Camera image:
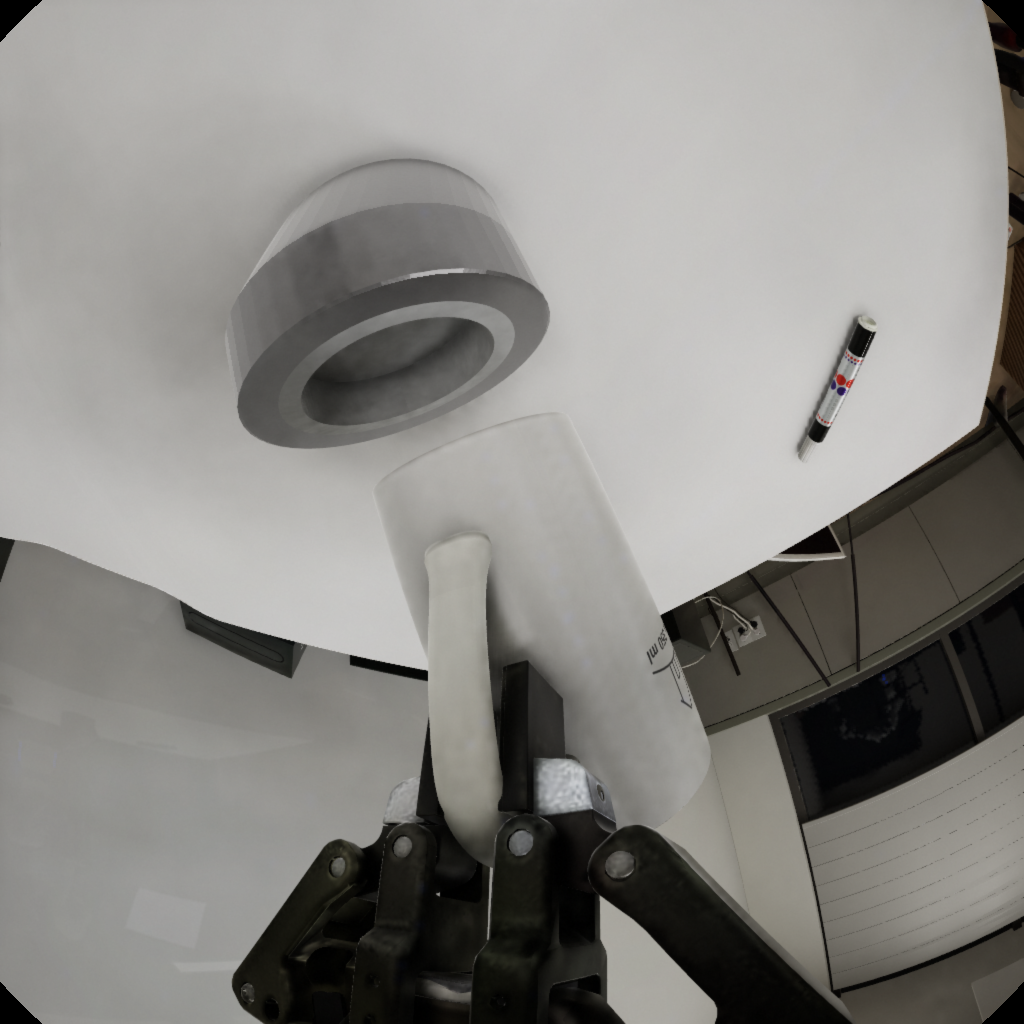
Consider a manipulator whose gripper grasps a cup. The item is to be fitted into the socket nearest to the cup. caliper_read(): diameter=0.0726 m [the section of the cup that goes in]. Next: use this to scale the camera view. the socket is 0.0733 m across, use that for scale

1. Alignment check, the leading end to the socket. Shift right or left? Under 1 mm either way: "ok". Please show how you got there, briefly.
Leading end at (470, 454), socket at (399, 378)
Gap along the axis ≈ 37.1 mm
Pushed straight in, it lands at (433, 360)
Its miss has a component of 38.3 px right
Scale that way ≈ 2.81 px/mm
Offset = 38.3 / 2.81 = 13.6 mm
=> Left

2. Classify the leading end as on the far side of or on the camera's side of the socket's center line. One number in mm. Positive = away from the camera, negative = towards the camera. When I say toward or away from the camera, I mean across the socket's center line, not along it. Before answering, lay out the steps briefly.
Leading end at (470, 454), socket at (399, 378)
Gap along the axis ≈ 37.1 mm
Pushed straight in, it lands at (433, 360)
Its miss has a component of 4.4 px towards the camera
Scale that way ≈ 1.17 px/mm
Offset = 4.4 / 1.17 = 3.8 mm
=> -3.8

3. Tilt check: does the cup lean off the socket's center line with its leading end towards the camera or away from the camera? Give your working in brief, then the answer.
If it were straight, the cup would be seen about 77° from end-on
It's seen about 81° from end-on
Its rear end leans 81 - 77 = 4° away from the camera, so its leading end points towards the camera
=> Towards
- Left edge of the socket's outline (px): (307, 416)
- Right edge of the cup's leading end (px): (566, 418)
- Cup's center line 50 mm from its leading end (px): (525, 593)
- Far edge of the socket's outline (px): (414, 410)
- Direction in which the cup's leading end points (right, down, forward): [-0.37, -0.93, 0.01]
